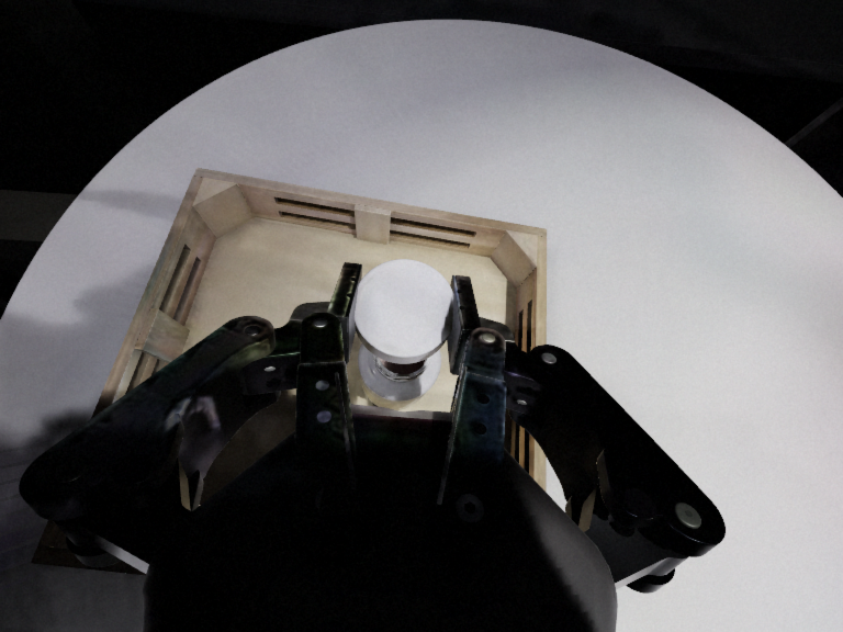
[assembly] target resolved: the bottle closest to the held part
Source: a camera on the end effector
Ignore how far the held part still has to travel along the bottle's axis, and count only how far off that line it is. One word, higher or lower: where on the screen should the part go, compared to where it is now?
higher
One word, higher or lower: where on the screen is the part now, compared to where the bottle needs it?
lower
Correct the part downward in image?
No
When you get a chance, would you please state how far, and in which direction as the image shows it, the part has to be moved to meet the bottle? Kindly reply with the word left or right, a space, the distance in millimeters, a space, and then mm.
right 5.1 mm
